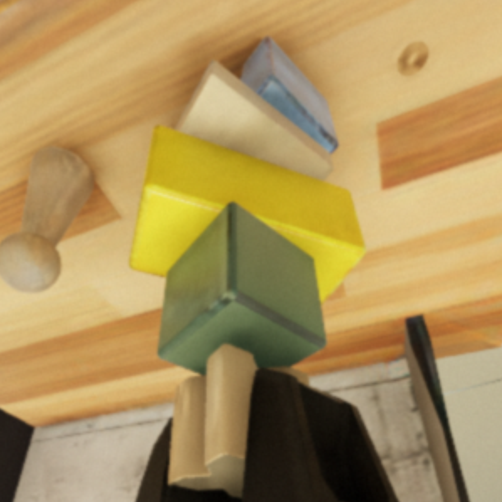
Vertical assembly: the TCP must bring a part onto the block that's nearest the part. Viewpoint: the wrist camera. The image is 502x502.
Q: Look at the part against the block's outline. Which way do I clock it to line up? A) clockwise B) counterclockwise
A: A
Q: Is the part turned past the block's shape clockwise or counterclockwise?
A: counterclockwise
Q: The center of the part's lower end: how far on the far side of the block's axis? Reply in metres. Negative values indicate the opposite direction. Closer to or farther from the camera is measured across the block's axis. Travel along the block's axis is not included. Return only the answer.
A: 0.0089
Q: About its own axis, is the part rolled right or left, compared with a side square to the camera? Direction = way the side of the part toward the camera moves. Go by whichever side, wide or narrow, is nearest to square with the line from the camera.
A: Right
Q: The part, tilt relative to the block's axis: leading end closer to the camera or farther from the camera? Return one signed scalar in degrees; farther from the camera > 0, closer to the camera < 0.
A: 0
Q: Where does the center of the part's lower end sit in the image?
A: (239, 381)
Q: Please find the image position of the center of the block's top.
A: (240, 353)
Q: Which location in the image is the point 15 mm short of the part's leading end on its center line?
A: (240, 438)
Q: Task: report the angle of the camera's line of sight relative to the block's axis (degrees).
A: 56
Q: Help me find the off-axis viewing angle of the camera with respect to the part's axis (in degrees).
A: 60
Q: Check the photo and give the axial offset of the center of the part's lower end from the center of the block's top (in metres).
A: 0.0025
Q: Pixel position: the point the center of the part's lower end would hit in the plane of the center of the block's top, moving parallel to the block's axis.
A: (239, 373)
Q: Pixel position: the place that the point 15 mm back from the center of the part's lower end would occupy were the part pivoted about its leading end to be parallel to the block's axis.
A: (240, 438)
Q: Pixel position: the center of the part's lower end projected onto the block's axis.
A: (240, 362)
